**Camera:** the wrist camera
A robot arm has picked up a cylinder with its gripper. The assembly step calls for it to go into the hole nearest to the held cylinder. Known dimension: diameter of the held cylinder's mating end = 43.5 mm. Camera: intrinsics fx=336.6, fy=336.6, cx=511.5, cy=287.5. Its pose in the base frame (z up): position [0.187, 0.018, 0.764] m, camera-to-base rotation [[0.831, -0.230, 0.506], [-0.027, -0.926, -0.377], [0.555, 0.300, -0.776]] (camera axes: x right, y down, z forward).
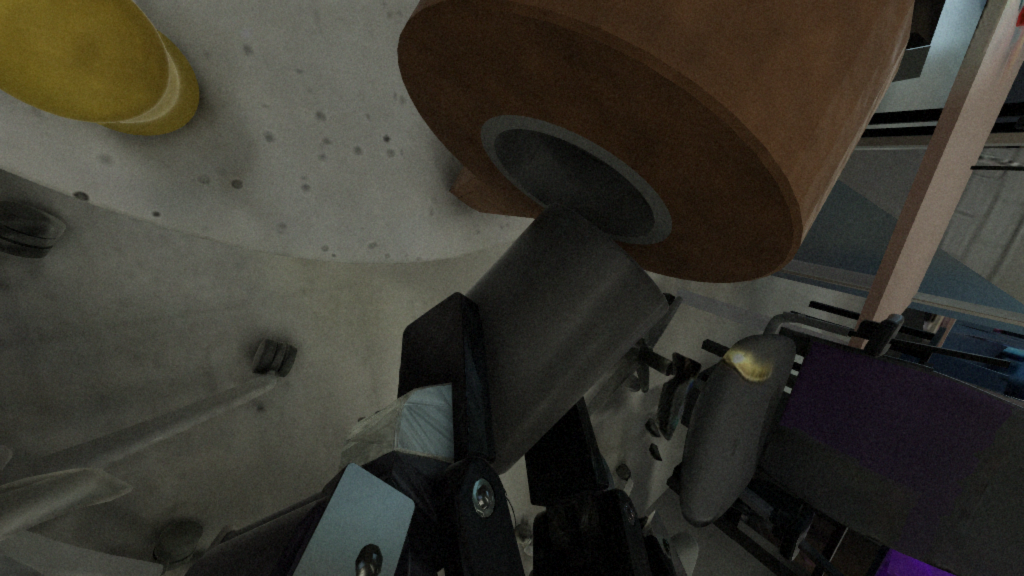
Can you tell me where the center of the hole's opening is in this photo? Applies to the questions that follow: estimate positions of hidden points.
[570, 190]
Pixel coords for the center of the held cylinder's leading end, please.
[606, 256]
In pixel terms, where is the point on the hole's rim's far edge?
[563, 215]
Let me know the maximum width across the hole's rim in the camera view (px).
180
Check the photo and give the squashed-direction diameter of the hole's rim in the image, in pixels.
67
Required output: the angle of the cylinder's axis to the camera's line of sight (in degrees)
80.0
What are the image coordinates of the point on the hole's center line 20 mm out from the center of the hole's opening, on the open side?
[530, 258]
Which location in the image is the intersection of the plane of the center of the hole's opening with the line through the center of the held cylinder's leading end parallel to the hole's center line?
[619, 233]
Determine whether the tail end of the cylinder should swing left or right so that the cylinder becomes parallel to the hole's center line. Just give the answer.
Right
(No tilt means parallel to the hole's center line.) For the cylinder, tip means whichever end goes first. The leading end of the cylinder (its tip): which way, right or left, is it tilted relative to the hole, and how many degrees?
Right, 13.9°
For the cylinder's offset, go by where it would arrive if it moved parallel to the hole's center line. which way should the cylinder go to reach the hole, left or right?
left
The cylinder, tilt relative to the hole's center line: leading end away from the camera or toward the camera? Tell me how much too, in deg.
4.5 deg toward
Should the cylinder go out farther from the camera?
No
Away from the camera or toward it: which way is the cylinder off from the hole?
away
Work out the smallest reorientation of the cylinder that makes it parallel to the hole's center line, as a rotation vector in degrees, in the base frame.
[-10, 8, 7]
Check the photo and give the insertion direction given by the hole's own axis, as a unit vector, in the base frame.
[0.63, 0.78, 0.00]
